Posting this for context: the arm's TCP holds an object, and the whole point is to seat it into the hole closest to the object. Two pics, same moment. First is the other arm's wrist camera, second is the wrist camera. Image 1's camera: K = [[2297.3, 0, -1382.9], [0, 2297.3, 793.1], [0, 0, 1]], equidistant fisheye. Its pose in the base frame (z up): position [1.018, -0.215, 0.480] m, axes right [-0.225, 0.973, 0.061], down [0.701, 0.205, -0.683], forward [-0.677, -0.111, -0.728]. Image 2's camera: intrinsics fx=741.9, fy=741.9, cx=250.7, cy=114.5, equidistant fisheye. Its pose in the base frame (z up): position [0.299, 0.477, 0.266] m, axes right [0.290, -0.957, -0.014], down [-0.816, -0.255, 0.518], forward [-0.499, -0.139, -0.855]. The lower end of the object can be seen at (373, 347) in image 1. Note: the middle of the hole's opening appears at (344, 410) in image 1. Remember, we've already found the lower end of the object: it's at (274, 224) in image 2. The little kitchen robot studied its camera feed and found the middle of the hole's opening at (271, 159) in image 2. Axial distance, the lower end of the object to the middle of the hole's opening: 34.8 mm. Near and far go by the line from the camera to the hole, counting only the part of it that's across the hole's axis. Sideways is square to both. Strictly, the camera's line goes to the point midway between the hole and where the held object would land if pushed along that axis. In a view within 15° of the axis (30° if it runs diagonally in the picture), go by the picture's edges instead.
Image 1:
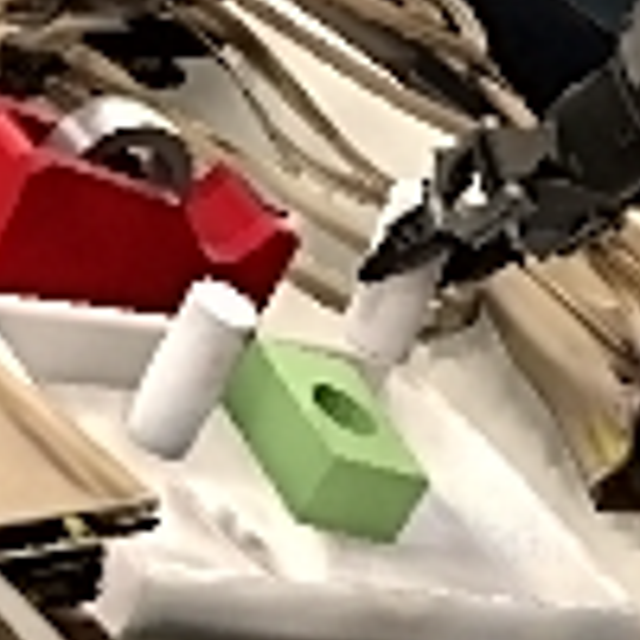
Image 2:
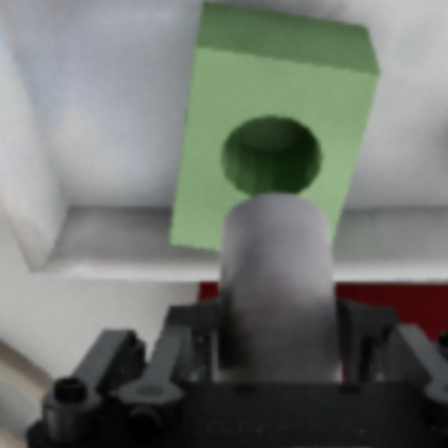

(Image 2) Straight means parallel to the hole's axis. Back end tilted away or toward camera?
away
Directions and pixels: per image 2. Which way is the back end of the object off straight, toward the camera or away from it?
Away from the camera, by 9°.
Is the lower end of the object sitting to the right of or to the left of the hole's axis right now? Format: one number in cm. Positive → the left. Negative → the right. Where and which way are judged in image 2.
-0.1
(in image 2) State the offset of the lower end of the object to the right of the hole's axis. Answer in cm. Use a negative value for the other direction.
0.1
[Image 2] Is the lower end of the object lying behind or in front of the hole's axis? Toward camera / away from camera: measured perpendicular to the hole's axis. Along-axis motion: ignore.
behind
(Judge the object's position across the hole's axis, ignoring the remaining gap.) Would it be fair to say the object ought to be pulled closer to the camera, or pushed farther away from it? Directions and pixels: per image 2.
pulled
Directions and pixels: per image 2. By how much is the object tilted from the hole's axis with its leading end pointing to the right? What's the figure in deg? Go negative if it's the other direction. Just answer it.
0
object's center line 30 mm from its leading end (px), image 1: (395, 289)
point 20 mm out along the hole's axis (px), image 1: (363, 376)
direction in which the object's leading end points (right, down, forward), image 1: [-0.04, 0.79, 0.61]
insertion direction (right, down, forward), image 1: [-0.06, 0.68, 0.73]
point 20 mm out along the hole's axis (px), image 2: (272, 192)
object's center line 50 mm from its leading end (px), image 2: (277, 352)
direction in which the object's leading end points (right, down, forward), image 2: [0.00, -0.65, 0.76]
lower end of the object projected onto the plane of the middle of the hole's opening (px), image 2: (273, 165)
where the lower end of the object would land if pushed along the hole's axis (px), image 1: (340, 406)
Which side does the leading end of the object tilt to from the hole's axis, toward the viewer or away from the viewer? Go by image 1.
toward
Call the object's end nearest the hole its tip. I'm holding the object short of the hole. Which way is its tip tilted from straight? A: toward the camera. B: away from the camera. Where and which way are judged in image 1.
A
